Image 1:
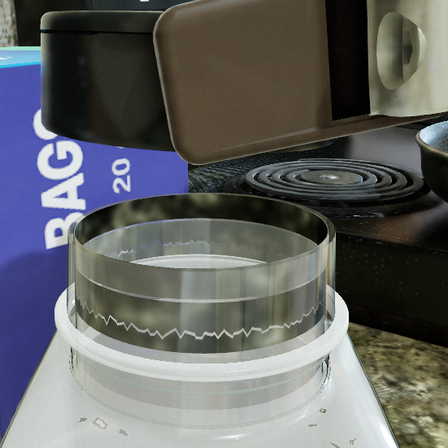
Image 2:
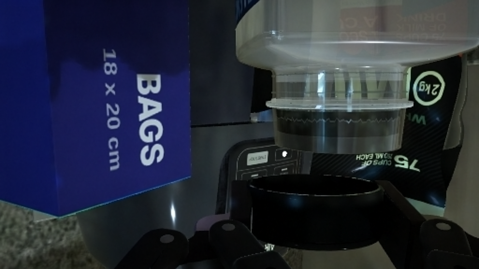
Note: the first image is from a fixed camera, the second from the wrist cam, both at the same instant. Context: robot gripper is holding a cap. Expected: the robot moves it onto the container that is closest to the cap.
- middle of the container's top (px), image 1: [197, 224]
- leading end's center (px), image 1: [185, 128]
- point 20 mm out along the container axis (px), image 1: [199, 114]
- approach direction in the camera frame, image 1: [0.05, 0.92, 0.39]
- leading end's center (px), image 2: [312, 183]
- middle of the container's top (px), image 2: [335, 144]
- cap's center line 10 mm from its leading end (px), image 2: [311, 207]
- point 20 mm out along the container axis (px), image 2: [334, 192]
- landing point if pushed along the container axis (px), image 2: [312, 143]
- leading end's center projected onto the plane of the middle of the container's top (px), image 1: [185, 211]
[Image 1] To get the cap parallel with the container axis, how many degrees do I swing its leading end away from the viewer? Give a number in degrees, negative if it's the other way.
1
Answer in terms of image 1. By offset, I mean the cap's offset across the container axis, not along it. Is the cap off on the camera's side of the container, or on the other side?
the other side
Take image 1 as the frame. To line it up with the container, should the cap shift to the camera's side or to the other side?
the camera's side
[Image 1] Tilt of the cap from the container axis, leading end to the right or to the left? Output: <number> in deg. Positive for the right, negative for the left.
-4
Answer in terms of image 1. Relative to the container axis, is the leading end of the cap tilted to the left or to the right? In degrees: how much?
4° left
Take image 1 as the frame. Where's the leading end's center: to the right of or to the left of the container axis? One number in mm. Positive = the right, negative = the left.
-2
